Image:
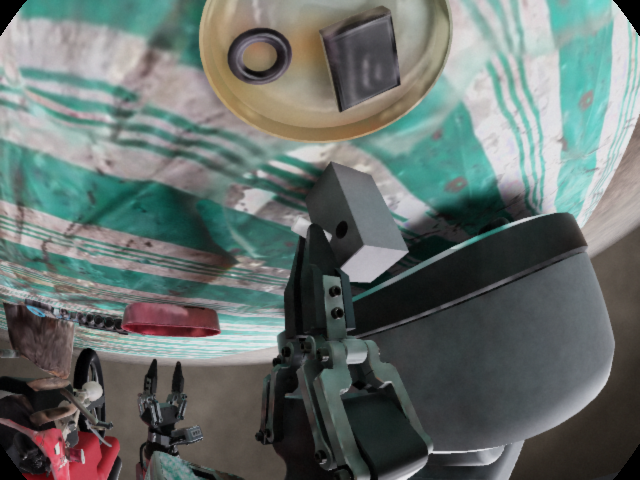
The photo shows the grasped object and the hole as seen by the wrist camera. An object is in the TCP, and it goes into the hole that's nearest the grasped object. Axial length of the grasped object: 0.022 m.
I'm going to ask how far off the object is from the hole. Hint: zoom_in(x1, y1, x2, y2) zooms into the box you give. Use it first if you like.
zoom_in(270, 180, 370, 280)
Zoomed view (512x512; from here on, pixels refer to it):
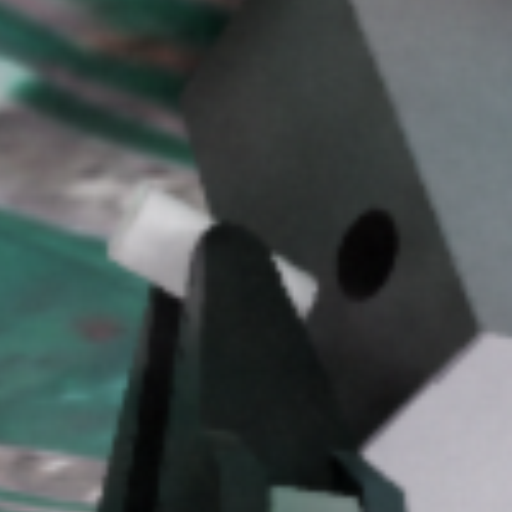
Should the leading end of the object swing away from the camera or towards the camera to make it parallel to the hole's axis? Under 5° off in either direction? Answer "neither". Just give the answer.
away
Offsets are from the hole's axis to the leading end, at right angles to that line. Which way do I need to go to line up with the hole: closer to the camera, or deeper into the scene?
Closer to the camera.
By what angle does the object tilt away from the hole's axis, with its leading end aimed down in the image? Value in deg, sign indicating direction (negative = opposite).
18
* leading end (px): (295, 314)
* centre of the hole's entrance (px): (366, 254)
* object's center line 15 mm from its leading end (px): (179, 254)
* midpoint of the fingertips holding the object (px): (206, 238)
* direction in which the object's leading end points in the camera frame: [0.86, 0.44, 0.25]
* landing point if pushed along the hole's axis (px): (335, 320)
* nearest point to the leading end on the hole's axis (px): (326, 247)
